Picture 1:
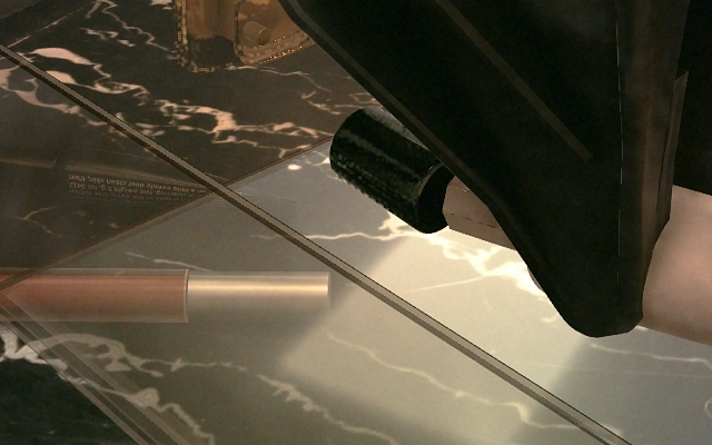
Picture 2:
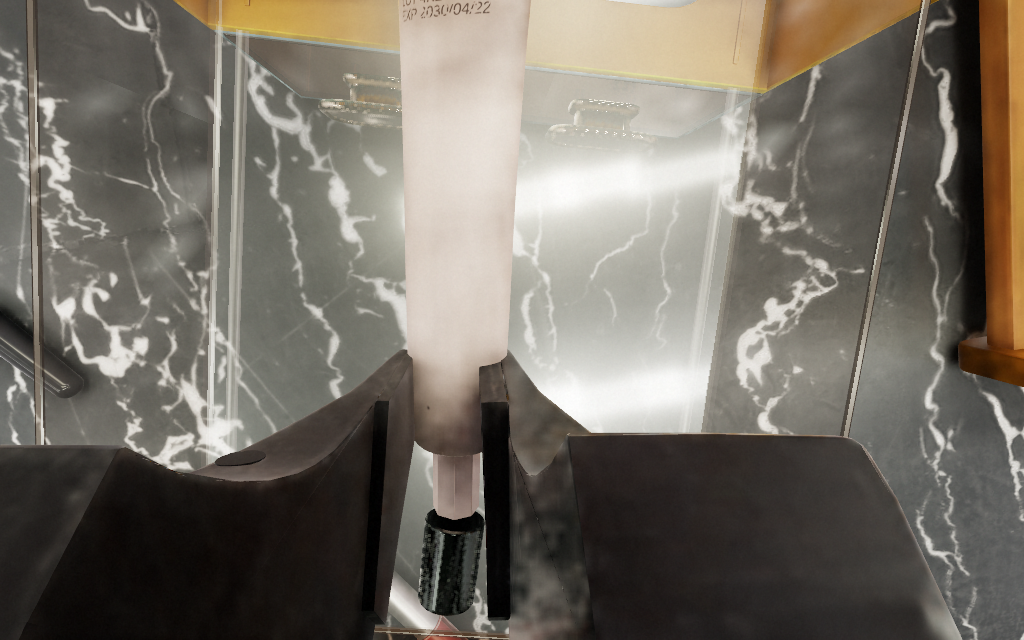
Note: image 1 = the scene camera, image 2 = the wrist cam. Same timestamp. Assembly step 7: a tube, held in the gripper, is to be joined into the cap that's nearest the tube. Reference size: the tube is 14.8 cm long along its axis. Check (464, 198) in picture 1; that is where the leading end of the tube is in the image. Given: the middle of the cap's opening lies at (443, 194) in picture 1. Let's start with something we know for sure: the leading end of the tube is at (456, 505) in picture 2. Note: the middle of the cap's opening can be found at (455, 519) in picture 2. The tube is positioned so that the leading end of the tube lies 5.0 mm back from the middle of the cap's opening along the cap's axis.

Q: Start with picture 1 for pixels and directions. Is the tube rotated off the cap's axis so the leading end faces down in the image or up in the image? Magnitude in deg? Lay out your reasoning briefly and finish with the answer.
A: Leading end at (464, 198)
30 mm back along its center line: (597, 238)
If it were straight, that would be at (585, 271)
The difference has a component of 34.3 px up in the image
At about 5.68 px/mm, that's 34.3 / 5.68 = 6.0 mm
Its back end leans asin(6.0 / 30) = 12° that way, so its leading end points down in the image
So: 12° down
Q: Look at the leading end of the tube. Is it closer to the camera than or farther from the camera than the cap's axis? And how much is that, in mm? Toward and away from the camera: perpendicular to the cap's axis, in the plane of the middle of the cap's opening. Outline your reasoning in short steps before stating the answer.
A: Picture 1: leading end at (464, 198), cap at (443, 194)
Picture 2: leading end at (456, 505), cap at (455, 519)
Let g be the gap along the axis, d the offset away from picture 1's camera, and s the offset downward in picture 1
s ≈ -1.4 mm
In picture 1 it looks 3.7 mm out along the axis: 0.83 g + 0.56 d = 3.7
In picture 2 it looks -0.3 mm across the axis (right is positive): -0.76 d + 0.65 s = -0.3
Solving: g = 5.0 mm, d = -0.8 mm
So: 0.8 mm closer
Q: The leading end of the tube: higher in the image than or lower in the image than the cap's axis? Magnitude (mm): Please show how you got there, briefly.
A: Leading end at (464, 198), cap at (443, 194)
Gap along the axis ≈ 5.0 mm
Pushed straight in, it lands at (445, 187)
Its miss has a component of 7.2 px up in the image
Scale that way ≈ 5.17 px/mm
Offset = 7.2 / 5.17 = 1.4 mm
So: 1.4 mm higher
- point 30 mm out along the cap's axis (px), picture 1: (562, 266)
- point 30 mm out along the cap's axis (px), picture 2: (467, 419)
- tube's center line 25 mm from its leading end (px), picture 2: (456, 427)
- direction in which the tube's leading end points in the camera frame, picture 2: [-0.04, 0.95, 0.30]
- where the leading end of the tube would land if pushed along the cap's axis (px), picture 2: (454, 521)
